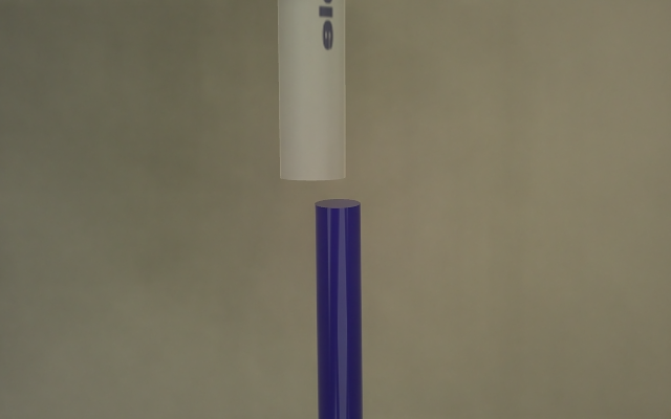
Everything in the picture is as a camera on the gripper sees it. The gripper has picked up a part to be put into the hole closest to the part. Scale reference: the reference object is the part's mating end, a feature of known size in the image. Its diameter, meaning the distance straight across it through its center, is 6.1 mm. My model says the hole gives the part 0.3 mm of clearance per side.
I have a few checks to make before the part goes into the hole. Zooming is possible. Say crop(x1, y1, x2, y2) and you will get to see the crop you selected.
crop(130, 69, 480, 419)
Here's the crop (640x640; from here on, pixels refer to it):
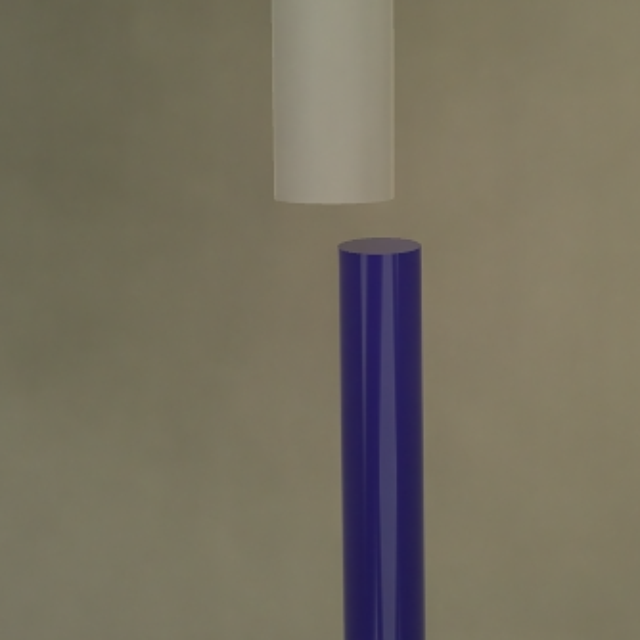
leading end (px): x=379, y=245
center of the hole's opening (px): x=334, y=198
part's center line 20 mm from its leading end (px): x=382, y=507
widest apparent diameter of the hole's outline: 99 px
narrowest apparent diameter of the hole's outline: 9 px
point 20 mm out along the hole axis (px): x=336, y=479
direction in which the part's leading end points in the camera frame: [-0.01, -0.98, -0.21]
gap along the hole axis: 3.7 mm
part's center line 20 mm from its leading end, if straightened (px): x=380, y=514
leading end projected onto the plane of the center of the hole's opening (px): x=379, y=194

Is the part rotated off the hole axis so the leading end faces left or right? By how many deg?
left, 0.7°

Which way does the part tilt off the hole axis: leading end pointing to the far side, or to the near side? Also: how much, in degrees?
near side, 4.1°

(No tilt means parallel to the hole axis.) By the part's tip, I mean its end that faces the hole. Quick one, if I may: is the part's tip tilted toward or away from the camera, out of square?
Toward

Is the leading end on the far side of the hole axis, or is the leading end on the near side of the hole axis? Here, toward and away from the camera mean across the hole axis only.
far side

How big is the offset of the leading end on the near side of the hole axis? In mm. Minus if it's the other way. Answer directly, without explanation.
-2.8
